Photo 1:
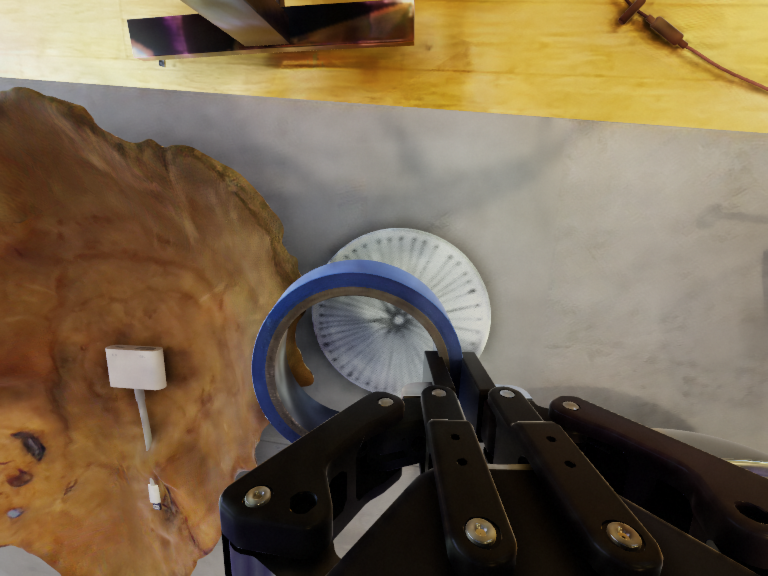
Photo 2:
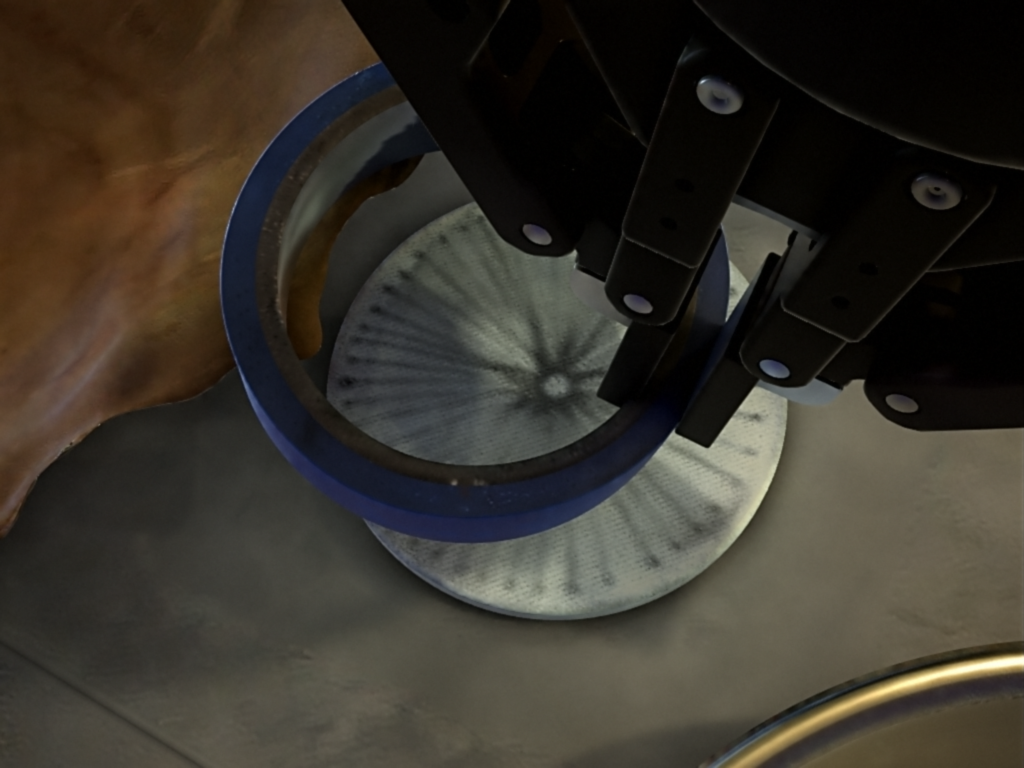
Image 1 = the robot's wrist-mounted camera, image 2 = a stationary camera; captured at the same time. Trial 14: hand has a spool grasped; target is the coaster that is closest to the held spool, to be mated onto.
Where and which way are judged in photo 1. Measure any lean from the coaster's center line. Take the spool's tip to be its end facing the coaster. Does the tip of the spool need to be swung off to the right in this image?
Yes.

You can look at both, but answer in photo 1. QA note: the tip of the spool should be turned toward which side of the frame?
Right

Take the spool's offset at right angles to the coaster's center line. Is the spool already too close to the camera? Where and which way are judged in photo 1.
No

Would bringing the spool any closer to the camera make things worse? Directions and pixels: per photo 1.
No

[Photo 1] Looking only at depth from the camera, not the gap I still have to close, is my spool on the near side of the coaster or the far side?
It's on the far side.

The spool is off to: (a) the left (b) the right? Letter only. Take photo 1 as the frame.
a

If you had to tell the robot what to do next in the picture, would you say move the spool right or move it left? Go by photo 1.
I'd say move it right.
